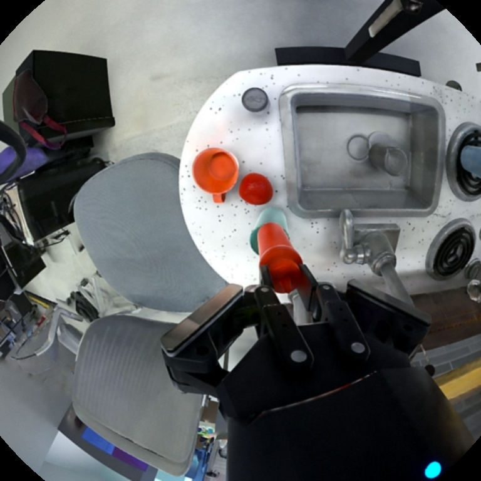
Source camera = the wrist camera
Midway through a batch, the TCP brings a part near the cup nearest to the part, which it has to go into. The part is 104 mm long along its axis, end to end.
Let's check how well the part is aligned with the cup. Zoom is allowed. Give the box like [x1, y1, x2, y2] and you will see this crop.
[200, 160, 340, 300]
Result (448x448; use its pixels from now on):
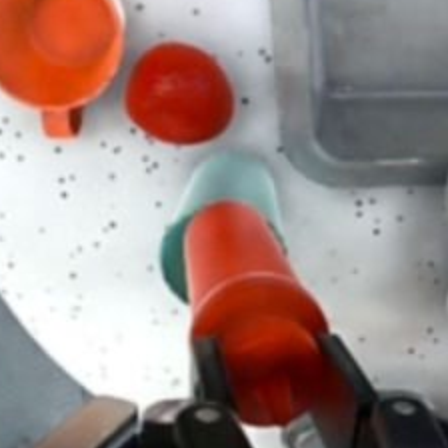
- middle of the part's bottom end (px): (226, 240)
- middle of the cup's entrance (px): (222, 263)
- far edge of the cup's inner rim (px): (216, 313)
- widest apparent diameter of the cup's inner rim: 123 px
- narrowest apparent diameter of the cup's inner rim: 106 px
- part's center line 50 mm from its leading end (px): (247, 306)
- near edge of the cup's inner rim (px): (229, 207)
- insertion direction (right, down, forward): [0.18, -0.50, 0.85]
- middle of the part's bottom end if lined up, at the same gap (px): (222, 268)
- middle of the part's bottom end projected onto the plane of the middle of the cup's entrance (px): (227, 235)
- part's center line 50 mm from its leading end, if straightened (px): (216, 321)
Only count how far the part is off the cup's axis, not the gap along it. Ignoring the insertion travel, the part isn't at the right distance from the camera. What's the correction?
Move it farther from the camera.
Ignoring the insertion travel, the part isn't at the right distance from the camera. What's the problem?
It's too close to the camera.
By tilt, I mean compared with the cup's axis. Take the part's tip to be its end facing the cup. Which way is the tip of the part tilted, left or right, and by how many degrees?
Left, 10 degrees
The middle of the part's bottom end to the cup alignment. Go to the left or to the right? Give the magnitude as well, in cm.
left, 0.05 cm
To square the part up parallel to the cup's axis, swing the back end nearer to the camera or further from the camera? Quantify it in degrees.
further, 7°
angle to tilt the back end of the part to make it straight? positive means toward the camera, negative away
-7°
